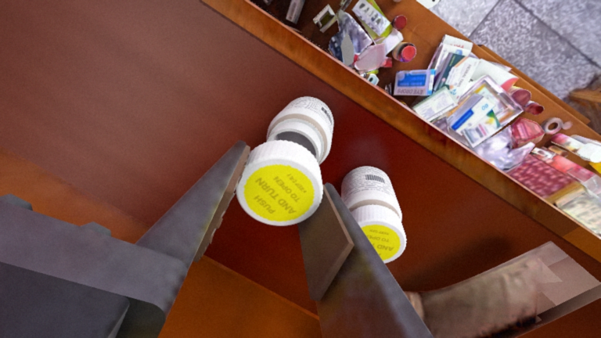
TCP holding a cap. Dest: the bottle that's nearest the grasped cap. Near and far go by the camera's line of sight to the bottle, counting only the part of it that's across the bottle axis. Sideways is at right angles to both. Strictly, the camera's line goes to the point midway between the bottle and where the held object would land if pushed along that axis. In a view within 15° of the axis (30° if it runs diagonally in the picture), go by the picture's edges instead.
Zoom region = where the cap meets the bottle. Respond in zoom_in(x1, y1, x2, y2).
zoom_in(210, 110, 350, 250)
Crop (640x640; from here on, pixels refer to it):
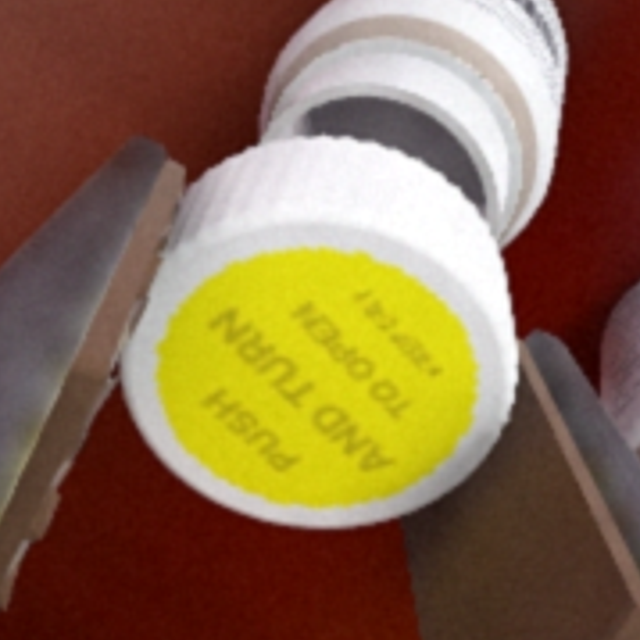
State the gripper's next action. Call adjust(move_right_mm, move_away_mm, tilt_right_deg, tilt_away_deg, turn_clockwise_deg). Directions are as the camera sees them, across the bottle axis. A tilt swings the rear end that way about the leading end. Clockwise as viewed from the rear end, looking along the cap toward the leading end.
adjust(-0.3, -1.7, -10, 1, 0)
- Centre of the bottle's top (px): (371, 207)
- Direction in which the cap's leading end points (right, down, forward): [-0.01, -0.51, 0.86]
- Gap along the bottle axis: 21.2 mm
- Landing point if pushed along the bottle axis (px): (368, 219)
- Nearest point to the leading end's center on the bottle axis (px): (331, 287)
